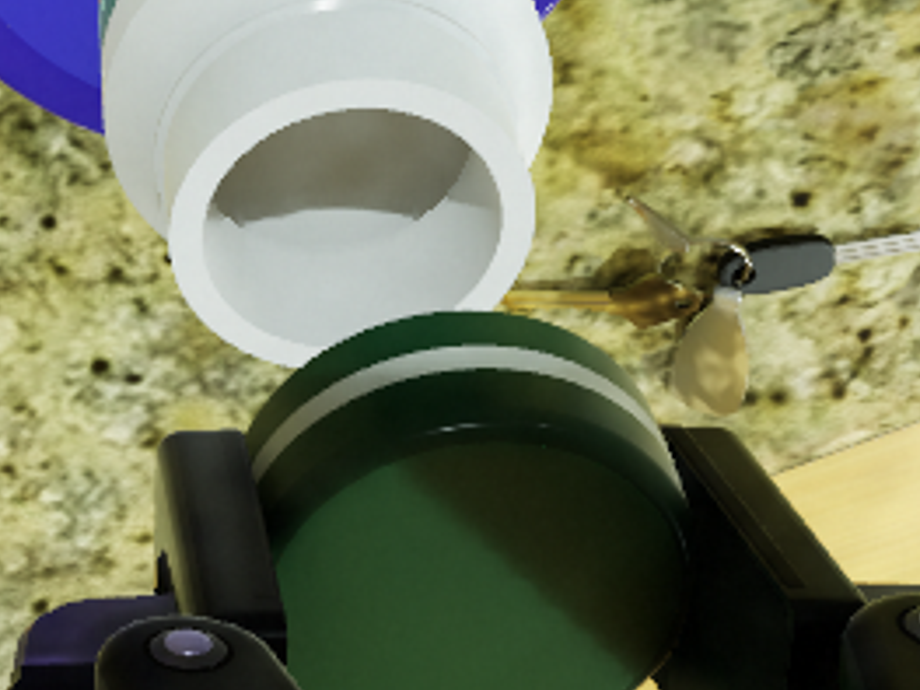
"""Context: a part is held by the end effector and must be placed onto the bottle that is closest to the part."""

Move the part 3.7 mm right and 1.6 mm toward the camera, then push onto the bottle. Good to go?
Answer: Not yet. That move goes the wrong way. Tilt the part's tail end 5.9° away from the camera, pivoting on its leading end. Move the part 3.7 mm left and 1.6 mm toward the camera. Then guide it straight on.
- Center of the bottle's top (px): [352, 234]
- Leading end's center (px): [445, 488]
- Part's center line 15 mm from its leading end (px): [472, 605]
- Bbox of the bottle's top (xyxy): [168, 78, 536, 371]
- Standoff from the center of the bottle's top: 36.1 mm
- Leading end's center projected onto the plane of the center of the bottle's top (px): [390, 238]
